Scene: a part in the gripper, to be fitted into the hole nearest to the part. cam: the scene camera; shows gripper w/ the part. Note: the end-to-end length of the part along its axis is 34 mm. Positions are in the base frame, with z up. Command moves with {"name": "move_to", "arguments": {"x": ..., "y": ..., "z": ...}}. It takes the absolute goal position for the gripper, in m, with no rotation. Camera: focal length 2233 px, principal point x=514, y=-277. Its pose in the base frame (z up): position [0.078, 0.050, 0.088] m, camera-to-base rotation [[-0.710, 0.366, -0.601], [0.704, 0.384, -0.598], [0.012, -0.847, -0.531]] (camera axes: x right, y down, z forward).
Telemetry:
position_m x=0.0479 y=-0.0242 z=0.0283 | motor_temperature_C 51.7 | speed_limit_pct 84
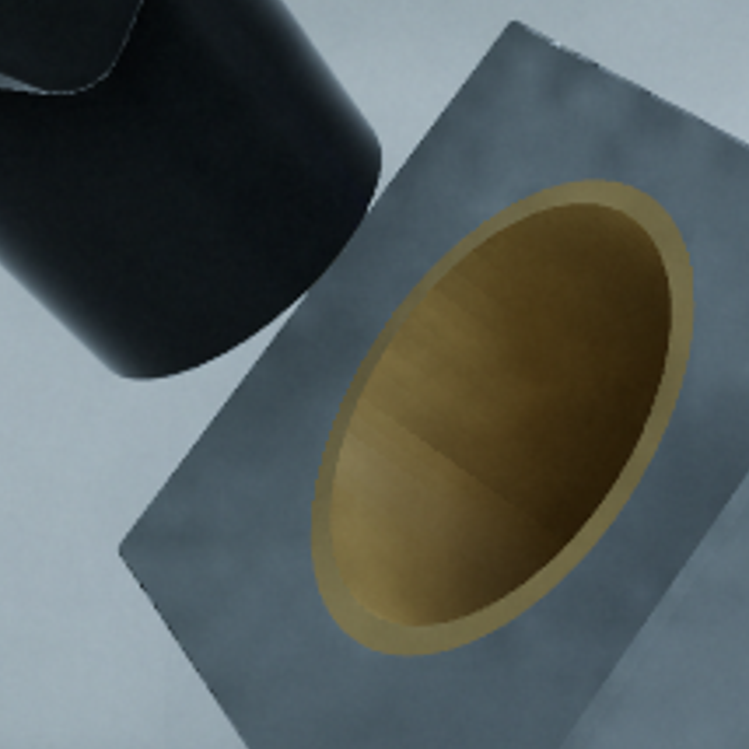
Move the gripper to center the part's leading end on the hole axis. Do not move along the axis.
{"name": "move_to", "arguments": {"x": 0.0479, "y": -0.0202, "z": 0.0306}}
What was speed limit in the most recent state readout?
84%
